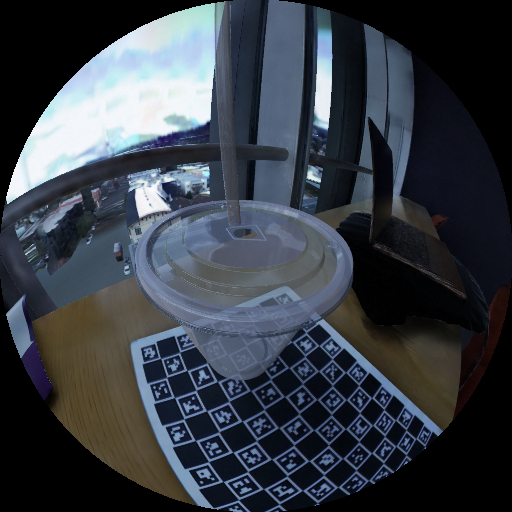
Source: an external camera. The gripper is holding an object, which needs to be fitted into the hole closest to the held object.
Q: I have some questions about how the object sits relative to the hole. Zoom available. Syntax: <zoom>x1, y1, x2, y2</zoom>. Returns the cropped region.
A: <zoom>160, 120, 280, 240</zoom>
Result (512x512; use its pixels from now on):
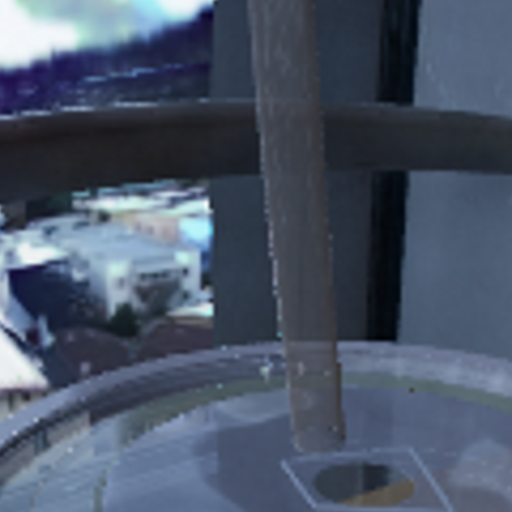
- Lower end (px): [320, 441]
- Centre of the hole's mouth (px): [378, 476]
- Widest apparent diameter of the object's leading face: 53 px
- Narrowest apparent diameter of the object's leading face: 28 px
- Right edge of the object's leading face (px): [346, 439]
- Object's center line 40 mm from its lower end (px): [287, 79]
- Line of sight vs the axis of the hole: 64 deg
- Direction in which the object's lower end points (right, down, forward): [0.02, 0.73, 0.68]
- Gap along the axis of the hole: 1.7 mm
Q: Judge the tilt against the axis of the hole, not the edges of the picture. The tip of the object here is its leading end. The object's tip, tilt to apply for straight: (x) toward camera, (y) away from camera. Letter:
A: x
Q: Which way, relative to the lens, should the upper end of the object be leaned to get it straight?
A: Away from the lens
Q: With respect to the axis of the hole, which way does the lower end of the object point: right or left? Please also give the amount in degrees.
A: Right, 5 deg
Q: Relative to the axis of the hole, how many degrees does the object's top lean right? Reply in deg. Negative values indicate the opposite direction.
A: -5
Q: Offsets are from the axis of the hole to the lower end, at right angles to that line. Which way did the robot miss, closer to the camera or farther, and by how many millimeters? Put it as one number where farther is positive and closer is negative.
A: +5.6 mm
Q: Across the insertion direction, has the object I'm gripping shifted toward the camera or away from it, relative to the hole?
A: It has shifted away from the camera.
